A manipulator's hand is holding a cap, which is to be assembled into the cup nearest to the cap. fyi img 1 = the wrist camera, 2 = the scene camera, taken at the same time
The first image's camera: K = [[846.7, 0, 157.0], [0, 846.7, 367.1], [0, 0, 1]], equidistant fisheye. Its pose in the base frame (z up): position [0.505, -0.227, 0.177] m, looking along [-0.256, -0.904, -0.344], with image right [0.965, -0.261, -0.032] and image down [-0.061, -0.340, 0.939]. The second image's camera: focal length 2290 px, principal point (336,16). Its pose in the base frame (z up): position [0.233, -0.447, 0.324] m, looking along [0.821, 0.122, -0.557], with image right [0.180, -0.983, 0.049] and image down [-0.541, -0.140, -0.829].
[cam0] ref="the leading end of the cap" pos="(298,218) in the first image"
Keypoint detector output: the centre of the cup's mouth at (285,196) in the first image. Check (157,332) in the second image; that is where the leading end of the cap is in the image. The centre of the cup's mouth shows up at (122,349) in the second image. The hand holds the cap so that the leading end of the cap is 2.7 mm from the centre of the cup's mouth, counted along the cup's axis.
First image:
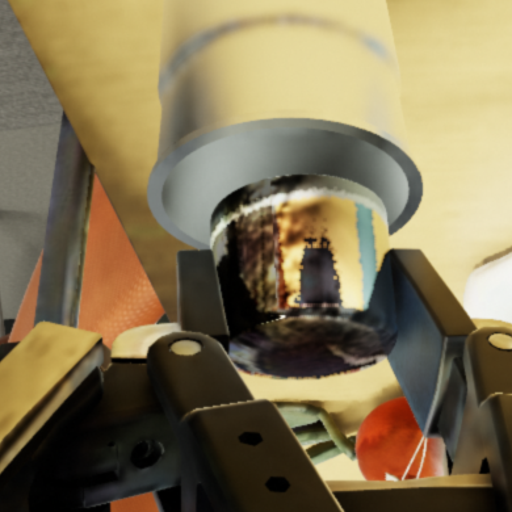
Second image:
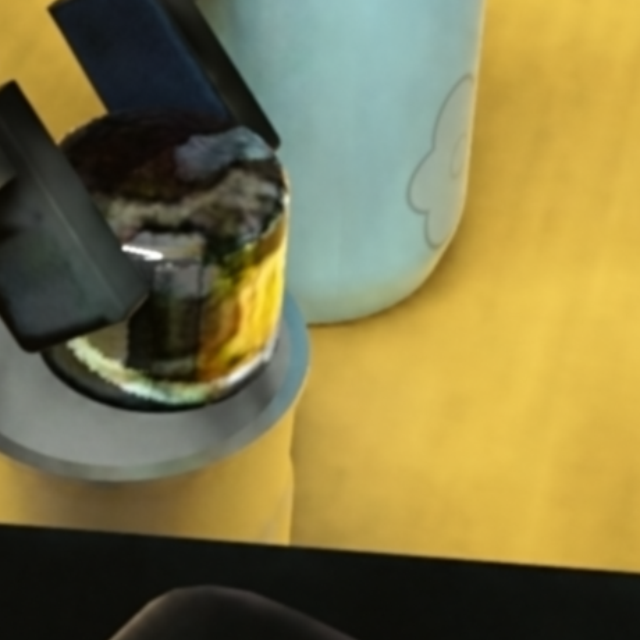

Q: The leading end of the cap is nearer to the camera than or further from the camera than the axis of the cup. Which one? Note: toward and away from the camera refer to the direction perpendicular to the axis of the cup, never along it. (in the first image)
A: further
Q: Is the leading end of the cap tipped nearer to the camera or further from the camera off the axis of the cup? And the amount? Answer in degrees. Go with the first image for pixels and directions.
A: 0°
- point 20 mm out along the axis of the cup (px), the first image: (288,282)
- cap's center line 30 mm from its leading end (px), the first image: (305,350)
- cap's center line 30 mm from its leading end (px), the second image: (159,176)
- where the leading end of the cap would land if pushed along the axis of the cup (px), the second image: (157,345)
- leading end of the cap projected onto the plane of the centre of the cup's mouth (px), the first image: (297,207)
